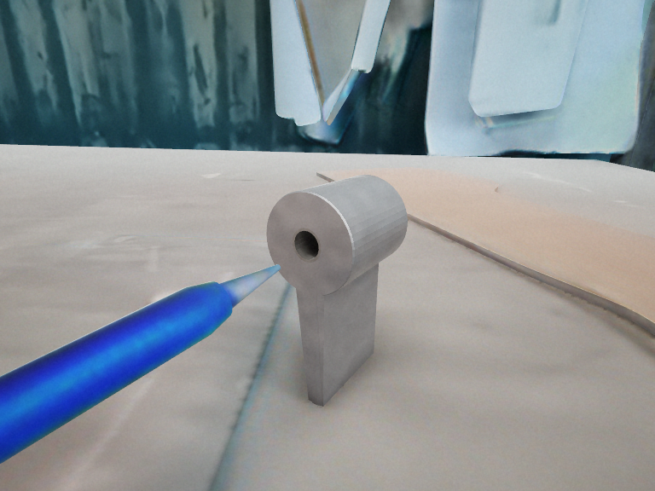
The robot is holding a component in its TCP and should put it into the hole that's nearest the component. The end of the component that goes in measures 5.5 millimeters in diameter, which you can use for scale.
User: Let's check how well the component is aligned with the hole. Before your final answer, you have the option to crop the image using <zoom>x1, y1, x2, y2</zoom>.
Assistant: <zoom>180, 200, 330, 350</zoom>
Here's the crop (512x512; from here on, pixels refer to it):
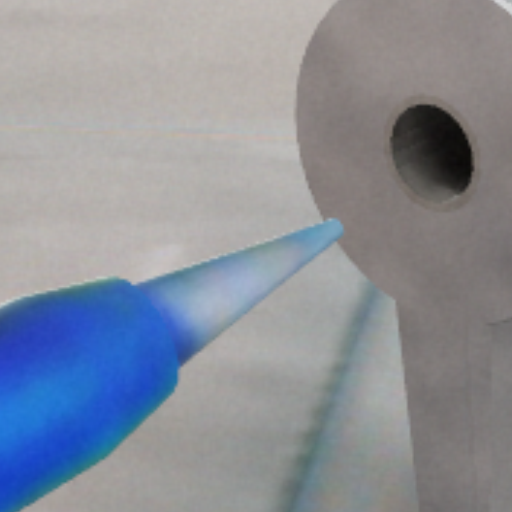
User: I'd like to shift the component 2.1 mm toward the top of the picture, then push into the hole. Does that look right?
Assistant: Not yet. Tilt the component's rear end 3° toward the top of the picture and 7° to the near side, pivoting on its leading end. Then make that move, and guide it straight in.
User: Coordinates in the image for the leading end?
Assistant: (336, 227)
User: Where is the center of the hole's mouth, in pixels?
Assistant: (431, 154)
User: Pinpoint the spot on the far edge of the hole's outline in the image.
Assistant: (396, 170)
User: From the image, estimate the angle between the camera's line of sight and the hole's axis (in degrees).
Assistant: 41°
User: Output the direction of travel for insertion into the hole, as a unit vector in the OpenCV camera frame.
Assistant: [0.56, -0.27, 0.78]
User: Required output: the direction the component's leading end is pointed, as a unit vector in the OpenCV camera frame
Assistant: [0.62, -0.35, 0.71]
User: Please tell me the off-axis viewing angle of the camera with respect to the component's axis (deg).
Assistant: 53°
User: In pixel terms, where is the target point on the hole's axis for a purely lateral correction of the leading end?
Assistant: (331, 198)
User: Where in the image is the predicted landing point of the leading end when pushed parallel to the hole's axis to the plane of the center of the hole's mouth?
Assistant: (434, 180)
